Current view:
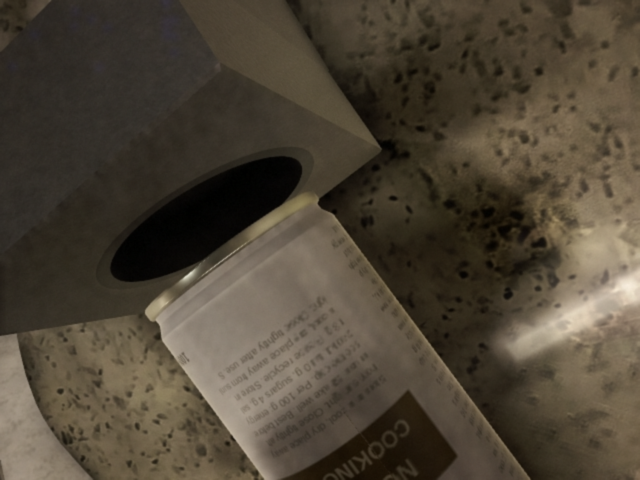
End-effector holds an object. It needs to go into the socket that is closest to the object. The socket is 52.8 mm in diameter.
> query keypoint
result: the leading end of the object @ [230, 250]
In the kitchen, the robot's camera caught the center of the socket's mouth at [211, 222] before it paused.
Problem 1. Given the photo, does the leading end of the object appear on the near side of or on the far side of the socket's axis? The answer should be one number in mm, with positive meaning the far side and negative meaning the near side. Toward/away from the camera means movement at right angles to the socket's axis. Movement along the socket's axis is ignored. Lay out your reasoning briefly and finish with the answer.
Leading end at [230, 250], socket at [211, 222]
Gap along the axis ≈ 7.7 mm
Pushed straight in, it lands at [215, 225]
Its miss has a component of 4.8 px to the far side
Scale that way ≈ 1.24 px/mm
Offset = 4.8 / 1.24 = 3.9 mm
Answer: 3.9
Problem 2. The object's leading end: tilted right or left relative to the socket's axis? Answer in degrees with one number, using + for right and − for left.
-5
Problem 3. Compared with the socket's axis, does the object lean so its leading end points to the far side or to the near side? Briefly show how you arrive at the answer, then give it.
If it were straight, the object would be seen about 75° from end-on
It's seen about 85° from end-on
Its back end leans 85 - 75 = 10° to the far side, so its leading end points to the near side
Answer: Near side
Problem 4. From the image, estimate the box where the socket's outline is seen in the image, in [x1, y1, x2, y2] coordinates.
[110, 156, 301, 281]
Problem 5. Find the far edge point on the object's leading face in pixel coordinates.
[232, 257]
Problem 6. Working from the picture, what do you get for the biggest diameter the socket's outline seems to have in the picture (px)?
219 px
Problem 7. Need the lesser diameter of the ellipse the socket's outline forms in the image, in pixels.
68 px
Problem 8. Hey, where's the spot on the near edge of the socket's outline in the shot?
[190, 188]
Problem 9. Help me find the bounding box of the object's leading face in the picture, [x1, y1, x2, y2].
[144, 189, 312, 312]
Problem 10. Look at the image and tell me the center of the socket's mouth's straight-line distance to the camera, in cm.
16.4 cm
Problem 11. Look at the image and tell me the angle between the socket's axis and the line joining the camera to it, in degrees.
72°
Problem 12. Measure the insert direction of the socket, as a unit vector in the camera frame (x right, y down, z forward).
[-0.53, -0.82, 0.20]
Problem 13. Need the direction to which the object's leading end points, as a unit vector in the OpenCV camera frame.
[-0.60, -0.80, 0.01]
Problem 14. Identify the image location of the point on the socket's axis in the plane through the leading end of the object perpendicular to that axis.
[226, 248]
